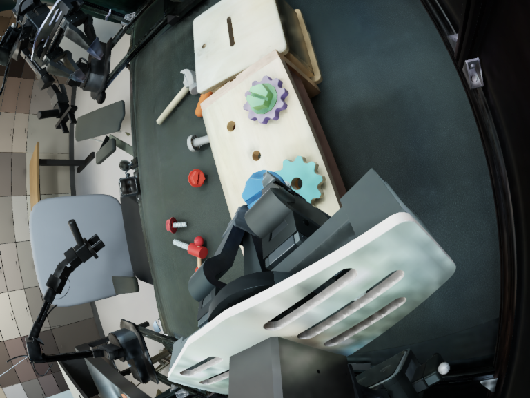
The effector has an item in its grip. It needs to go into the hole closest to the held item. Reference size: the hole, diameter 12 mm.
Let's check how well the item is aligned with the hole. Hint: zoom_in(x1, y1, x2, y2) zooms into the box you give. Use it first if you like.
zoom_in(260, 130, 360, 230)
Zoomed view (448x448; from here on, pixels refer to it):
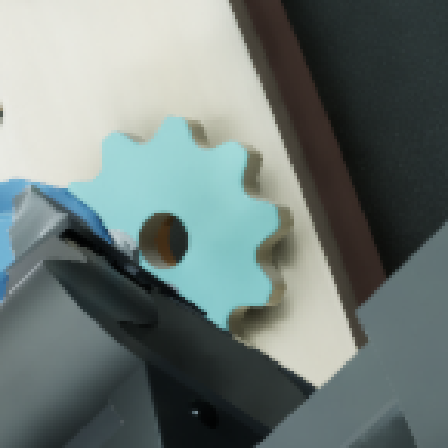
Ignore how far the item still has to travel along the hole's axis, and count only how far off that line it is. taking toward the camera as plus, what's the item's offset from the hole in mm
-2.9 mm
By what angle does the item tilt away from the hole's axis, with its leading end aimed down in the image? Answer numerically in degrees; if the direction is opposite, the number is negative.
-5
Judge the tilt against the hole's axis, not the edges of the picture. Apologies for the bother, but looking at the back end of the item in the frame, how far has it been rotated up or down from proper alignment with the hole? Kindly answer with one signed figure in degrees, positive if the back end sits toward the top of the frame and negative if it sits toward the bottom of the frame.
-5°
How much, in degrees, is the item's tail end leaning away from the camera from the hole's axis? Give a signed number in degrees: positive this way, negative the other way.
-8
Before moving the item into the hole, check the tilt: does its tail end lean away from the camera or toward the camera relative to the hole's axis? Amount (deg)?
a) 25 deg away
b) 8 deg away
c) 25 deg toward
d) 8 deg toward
d
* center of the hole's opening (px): x=163, y=240
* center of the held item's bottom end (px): x=115, y=255
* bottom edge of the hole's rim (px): x=163, y=269
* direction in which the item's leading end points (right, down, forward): [0.41, -0.14, 0.90]
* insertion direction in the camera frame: [0.54, -0.05, 0.84]
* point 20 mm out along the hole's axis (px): x=119, y=240
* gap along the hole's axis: 16.2 mm
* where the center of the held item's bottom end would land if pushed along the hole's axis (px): x=151, y=255
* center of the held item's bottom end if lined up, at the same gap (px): x=128, y=240
